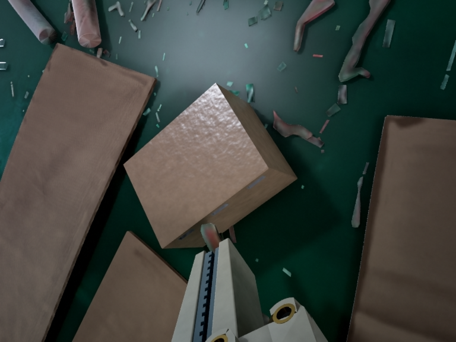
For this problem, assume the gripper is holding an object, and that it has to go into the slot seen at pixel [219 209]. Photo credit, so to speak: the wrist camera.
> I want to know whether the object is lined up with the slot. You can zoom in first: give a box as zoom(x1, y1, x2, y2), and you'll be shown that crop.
zoom(150, 180, 250, 280)
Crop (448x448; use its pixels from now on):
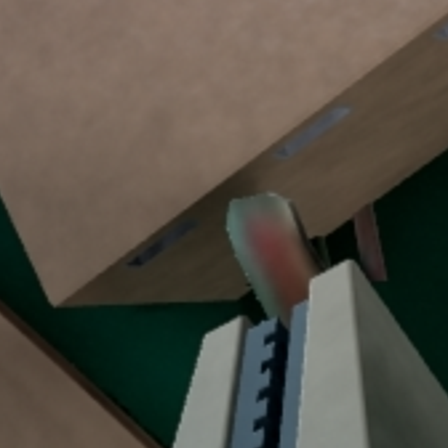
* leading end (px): (244, 194)
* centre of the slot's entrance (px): (312, 132)
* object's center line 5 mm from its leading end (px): (269, 241)
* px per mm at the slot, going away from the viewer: 3.3
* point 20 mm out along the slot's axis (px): (411, 314)
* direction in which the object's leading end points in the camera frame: [-0.49, -0.84, 0.25]
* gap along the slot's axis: 3.3 mm
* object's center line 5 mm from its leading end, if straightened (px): (268, 240)
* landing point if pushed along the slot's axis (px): (228, 164)
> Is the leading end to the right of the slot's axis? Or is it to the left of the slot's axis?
left
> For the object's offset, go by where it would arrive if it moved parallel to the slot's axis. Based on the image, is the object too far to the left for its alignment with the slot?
Yes
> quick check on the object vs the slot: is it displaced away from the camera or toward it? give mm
toward the camera, 3.2 mm
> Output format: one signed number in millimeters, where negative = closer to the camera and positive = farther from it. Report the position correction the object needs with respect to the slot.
3.2
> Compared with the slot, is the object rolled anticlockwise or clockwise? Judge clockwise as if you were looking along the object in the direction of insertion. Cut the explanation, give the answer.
clockwise
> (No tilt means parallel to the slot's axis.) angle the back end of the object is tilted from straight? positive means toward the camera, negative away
-8°
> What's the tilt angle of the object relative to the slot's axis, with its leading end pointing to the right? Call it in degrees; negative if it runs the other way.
-1
